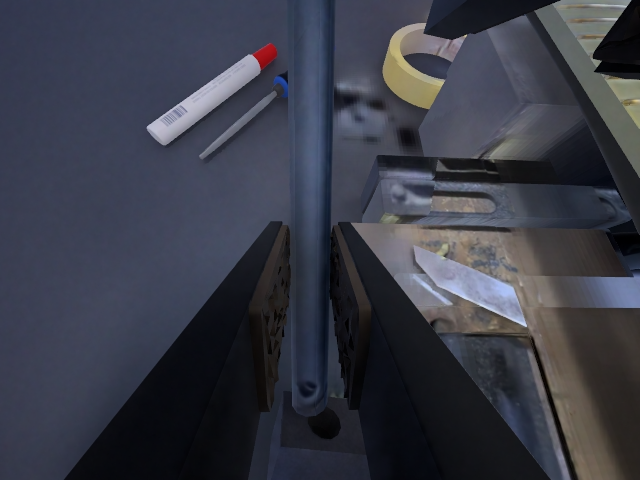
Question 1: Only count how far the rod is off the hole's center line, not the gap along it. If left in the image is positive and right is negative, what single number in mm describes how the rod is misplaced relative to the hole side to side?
+8 mm
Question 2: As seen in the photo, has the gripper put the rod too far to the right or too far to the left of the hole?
It has put it too far to the left.
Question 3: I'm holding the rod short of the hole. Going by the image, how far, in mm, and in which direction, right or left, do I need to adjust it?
8 mm, right
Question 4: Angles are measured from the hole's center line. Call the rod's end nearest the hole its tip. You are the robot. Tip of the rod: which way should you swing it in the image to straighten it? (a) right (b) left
b
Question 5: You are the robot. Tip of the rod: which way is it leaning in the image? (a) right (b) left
a
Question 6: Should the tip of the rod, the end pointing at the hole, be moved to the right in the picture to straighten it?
No
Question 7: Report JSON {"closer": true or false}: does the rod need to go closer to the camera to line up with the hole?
{"closer": false}
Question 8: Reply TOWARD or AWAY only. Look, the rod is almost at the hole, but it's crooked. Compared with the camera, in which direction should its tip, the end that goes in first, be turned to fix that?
TOWARD
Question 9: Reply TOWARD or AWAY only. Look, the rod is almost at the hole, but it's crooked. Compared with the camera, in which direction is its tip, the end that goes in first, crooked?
AWAY
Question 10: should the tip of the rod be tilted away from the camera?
no
